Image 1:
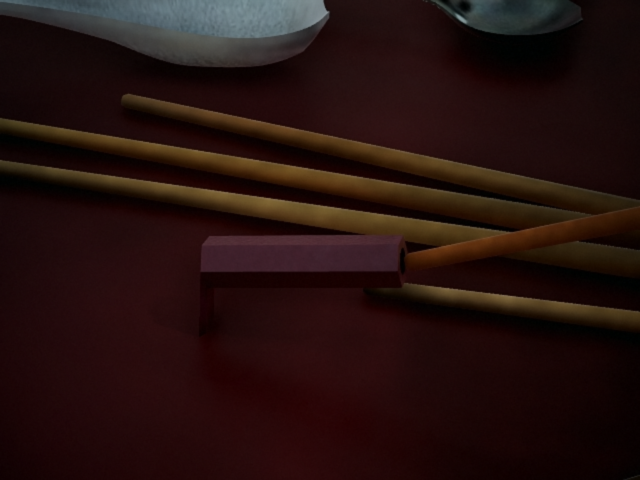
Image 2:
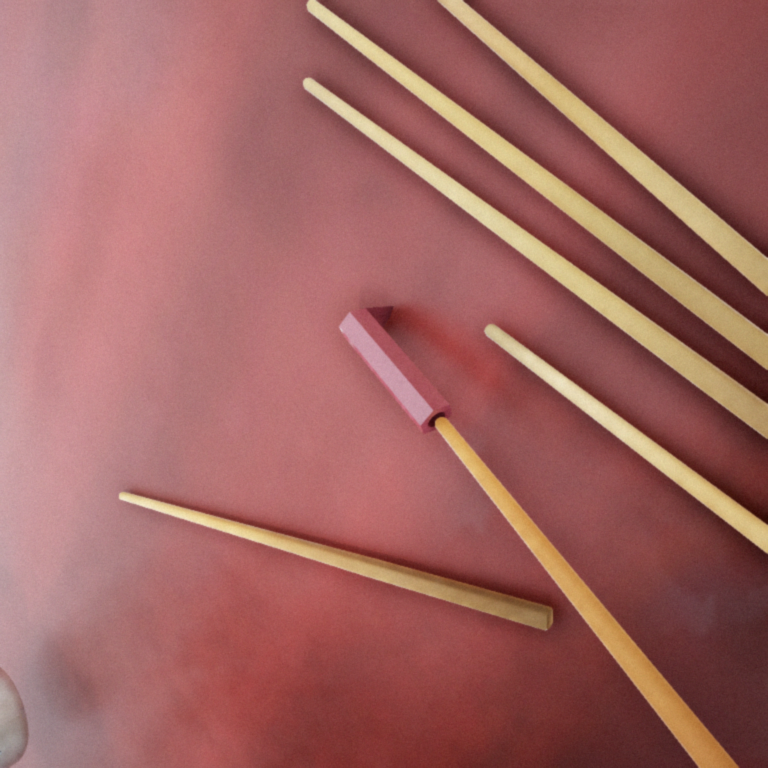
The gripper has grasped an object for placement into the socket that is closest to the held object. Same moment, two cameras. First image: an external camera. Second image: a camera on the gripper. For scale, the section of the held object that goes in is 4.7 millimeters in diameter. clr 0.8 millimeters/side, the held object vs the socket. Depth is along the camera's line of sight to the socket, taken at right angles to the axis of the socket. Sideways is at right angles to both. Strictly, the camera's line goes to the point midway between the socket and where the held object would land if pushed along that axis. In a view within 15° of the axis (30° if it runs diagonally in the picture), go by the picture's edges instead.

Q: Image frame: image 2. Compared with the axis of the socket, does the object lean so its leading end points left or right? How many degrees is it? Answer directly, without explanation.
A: right, 1 degree
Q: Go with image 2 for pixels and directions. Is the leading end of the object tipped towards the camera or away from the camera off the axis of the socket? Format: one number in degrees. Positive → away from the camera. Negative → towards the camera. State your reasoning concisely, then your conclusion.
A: If it were straight, the object would be seen about 65° from end-on
It's seen about 54° from end-on
Its rear end leans 65 - 54 = 11° towards the camera, so its leading end points away from the camera
Answer: 11
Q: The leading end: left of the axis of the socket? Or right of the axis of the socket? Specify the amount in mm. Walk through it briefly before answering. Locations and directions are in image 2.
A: Leading end at (439, 420), socket at (436, 419)
Gap along the axis ≈ 0.7 mm
Pushed straight in, it lands at (438, 419)
Its miss has a component of 1.3 px right
Scale that way ≈ 3.3 px/mm
Offset = 1.3 / 3.3 = 0.4 mm
Answer: right, 0.4 mm
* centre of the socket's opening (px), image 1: (402, 261)
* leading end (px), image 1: (405, 263)
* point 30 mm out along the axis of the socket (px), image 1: (530, 260)
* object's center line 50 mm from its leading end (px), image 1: (617, 222)
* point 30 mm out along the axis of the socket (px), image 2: (499, 494)
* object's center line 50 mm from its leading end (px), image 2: (541, 547)
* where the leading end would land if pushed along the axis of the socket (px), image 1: (403, 263)
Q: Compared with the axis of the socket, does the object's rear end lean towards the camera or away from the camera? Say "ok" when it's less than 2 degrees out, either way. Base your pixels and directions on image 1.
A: ok
